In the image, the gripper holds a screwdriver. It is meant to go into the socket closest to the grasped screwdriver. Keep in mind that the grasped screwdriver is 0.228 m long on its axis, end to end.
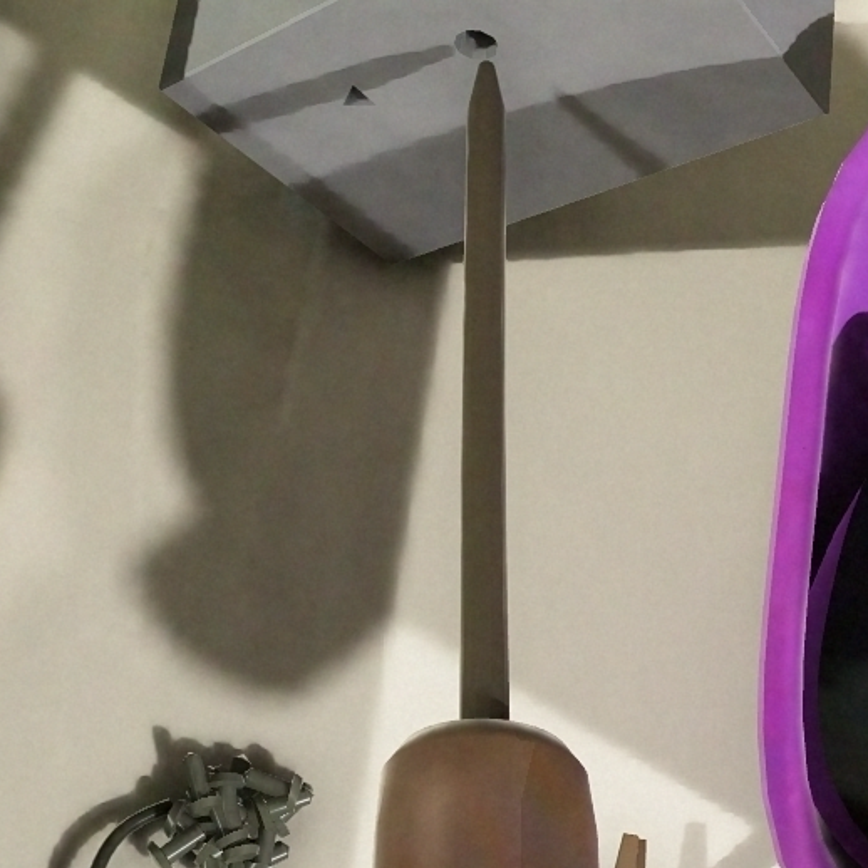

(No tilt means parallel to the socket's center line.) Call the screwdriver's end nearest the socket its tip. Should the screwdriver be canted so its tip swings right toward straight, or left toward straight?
Right
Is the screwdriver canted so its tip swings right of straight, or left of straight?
Left
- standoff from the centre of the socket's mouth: 6.0 mm
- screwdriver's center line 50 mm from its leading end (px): (485, 341)
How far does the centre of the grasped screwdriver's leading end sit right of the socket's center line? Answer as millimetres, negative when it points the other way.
1.9
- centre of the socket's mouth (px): (476, 45)
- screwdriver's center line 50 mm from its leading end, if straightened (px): (442, 380)
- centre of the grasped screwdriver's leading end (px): (486, 67)
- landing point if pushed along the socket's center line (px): (491, 32)
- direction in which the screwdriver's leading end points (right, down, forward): [0.00, -0.88, 0.48]
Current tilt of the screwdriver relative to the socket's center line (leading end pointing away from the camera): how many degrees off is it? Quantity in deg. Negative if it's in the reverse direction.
11.5
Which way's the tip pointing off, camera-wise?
Away from the camera.
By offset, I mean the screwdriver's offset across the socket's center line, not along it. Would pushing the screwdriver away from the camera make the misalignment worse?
No
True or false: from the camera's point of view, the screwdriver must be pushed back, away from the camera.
True
